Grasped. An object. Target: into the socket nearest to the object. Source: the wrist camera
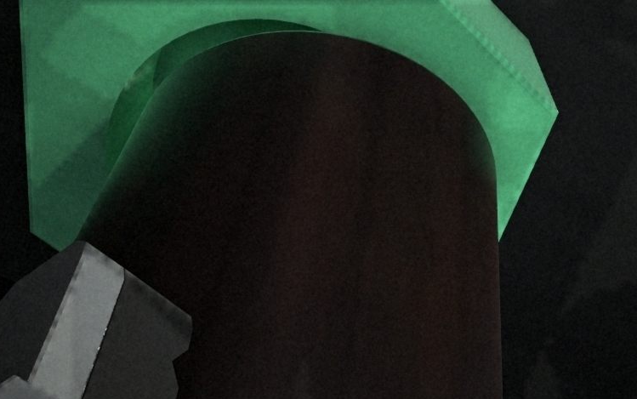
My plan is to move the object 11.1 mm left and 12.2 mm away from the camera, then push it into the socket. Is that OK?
Not yet. Swing the object's back end 14° towards the camera, pivoting on its leading end. Then make that move, and slide it straight in.
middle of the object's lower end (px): x=310, y=182
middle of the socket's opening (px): x=264, y=180
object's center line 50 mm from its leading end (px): x=265, y=376
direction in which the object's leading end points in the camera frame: [0.16, -0.73, 0.67]
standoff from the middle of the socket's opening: 14.0 mm
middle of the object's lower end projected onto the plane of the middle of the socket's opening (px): x=317, y=153
